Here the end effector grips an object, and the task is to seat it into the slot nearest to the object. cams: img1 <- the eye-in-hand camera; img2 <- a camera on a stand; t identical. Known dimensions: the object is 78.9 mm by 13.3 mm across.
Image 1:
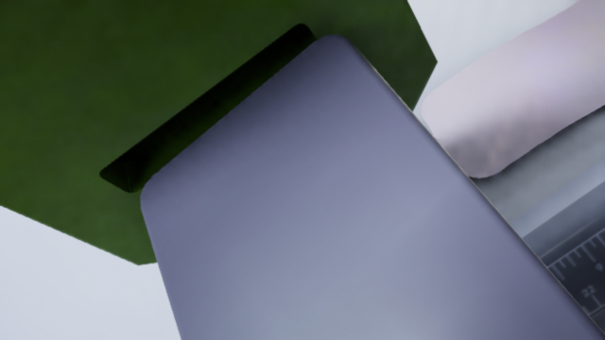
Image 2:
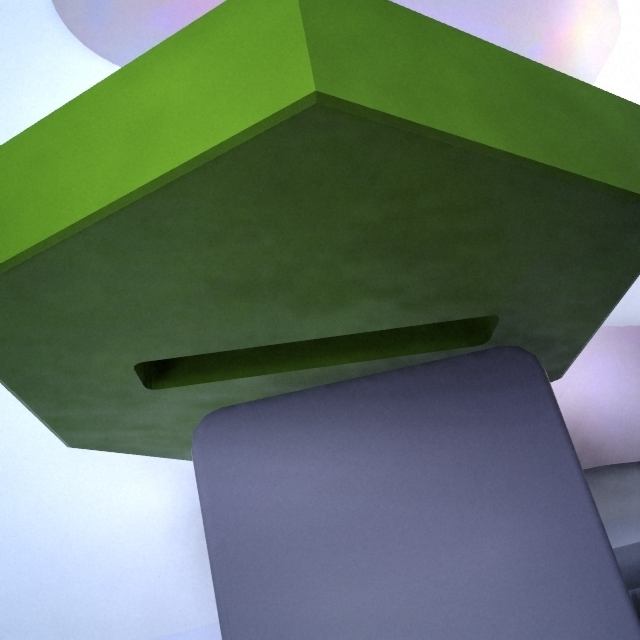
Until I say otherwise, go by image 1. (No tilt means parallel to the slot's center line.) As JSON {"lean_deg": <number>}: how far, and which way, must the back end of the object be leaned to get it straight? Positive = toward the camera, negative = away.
{"lean_deg": 2}
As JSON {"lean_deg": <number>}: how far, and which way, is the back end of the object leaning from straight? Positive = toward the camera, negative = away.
{"lean_deg": -2}
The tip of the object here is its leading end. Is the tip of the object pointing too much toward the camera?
Yes
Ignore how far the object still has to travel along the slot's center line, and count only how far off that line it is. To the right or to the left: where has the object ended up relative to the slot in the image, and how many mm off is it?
To the right, 8.7 mm
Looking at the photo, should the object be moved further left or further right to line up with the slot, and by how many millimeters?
Further left, 8.7 mm
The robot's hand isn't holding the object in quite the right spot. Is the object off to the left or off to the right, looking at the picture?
It's off to the right.
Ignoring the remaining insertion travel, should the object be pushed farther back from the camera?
Yes.
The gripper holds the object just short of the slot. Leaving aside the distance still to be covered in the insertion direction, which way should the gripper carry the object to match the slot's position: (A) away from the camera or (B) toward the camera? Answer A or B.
A
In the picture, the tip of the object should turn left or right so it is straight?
right
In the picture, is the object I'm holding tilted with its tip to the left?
Yes
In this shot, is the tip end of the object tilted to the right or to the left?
It's tilted to the left.
